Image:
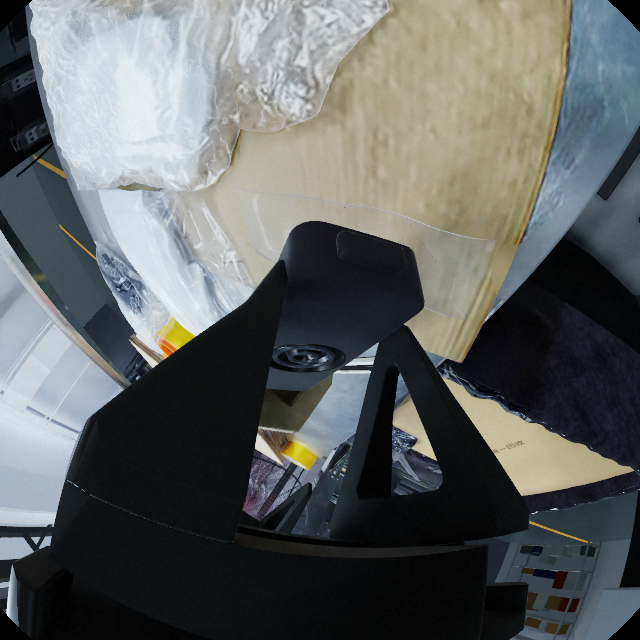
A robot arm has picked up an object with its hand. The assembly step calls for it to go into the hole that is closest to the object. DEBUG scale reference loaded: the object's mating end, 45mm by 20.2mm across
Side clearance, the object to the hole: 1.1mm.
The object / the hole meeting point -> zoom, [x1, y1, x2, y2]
[110, 150, 380, 420]
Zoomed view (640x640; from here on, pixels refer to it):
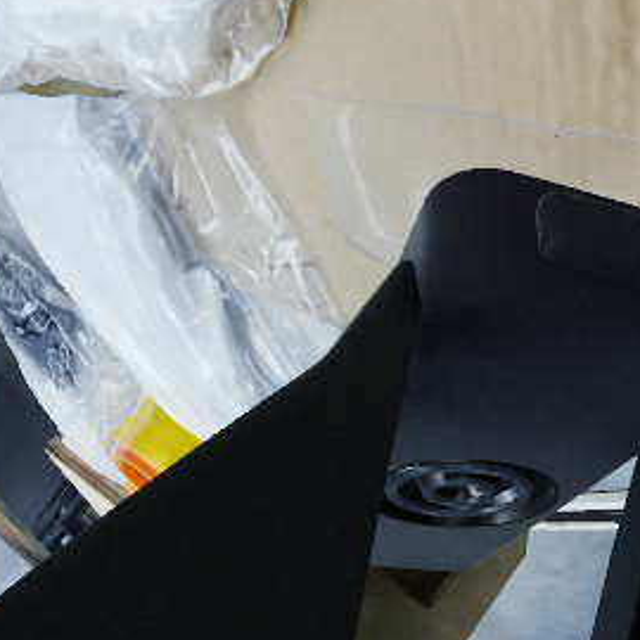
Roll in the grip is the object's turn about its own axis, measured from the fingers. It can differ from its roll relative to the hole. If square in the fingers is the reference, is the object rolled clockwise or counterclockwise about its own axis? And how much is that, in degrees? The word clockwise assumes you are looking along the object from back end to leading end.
Counterclockwise, 14 degrees
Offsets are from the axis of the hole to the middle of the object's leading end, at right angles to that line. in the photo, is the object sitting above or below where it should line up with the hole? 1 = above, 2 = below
2
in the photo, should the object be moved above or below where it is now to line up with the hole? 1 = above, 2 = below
1
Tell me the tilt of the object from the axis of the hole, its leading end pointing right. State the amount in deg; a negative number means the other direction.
0
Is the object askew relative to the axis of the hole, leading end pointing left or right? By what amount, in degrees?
0 degrees
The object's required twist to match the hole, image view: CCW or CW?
CW
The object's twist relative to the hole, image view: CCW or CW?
CCW
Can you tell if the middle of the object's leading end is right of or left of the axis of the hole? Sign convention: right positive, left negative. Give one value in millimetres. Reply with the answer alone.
-1.6
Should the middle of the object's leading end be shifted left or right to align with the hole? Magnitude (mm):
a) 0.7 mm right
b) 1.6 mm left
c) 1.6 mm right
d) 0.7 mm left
c
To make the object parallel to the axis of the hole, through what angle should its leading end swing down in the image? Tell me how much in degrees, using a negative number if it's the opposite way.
-1
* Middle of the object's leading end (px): (388, 532)
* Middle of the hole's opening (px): (388, 529)
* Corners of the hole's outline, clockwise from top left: (350, 448), (474, 552), (430, 612), (300, 503)
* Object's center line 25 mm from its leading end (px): (410, 506)
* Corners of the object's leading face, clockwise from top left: (323, 489), (454, 504), (453, 573), (318, 560)
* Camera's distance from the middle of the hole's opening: 20.1 cm
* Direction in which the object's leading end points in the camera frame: [-0.36, 0.41, 0.84]
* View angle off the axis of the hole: 19 degrees
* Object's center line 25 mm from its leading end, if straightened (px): (411, 508)
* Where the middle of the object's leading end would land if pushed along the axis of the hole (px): (382, 537)
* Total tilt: 1 degree
